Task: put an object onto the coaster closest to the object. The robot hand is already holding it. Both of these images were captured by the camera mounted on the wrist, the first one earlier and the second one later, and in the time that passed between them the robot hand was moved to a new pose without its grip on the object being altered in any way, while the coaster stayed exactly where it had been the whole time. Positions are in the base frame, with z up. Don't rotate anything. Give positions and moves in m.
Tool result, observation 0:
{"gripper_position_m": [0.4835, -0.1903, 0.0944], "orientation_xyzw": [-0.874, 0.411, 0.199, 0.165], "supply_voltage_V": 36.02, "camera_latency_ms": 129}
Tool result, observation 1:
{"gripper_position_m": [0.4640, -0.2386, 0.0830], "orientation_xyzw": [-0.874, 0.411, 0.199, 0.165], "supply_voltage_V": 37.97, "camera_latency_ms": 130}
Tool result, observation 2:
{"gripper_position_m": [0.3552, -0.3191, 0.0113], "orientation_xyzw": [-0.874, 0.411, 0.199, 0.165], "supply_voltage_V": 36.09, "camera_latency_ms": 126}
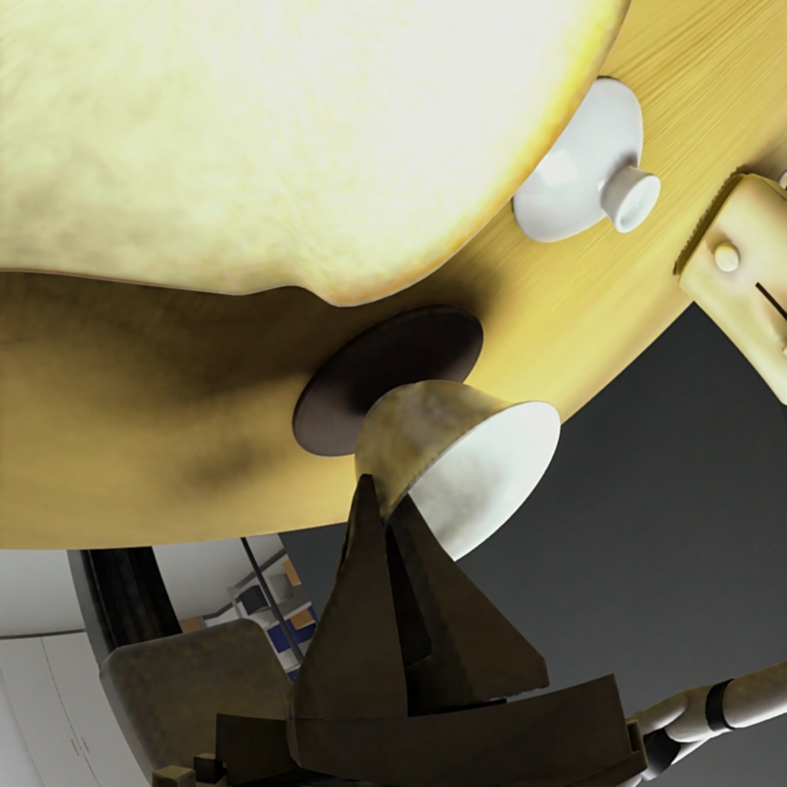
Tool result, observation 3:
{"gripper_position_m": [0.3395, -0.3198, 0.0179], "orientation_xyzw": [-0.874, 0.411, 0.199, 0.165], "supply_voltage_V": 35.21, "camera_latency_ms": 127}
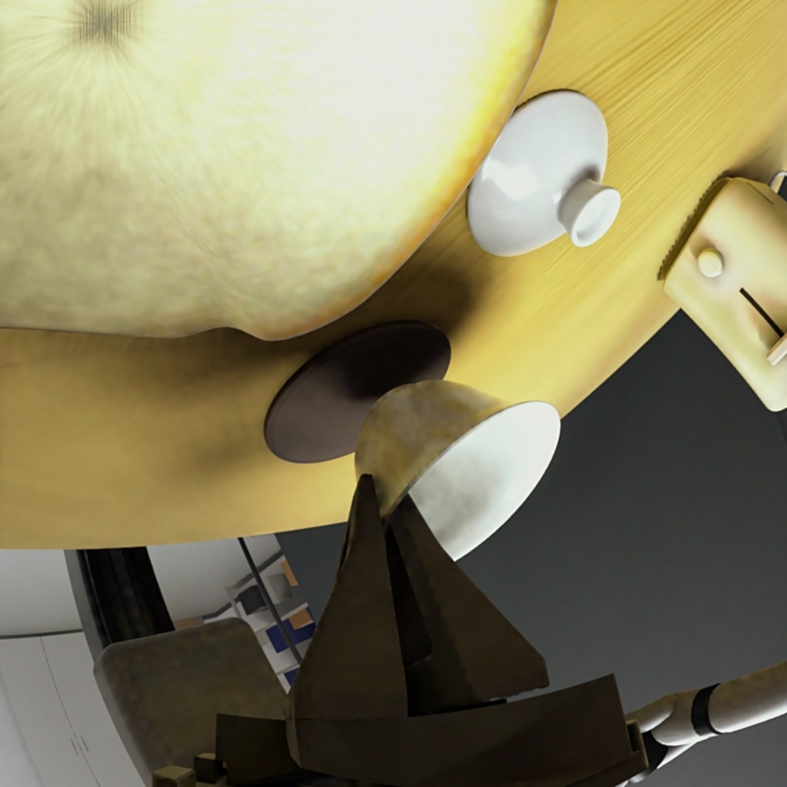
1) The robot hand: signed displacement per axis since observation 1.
[-0.1245, -0.0812, -0.0651]
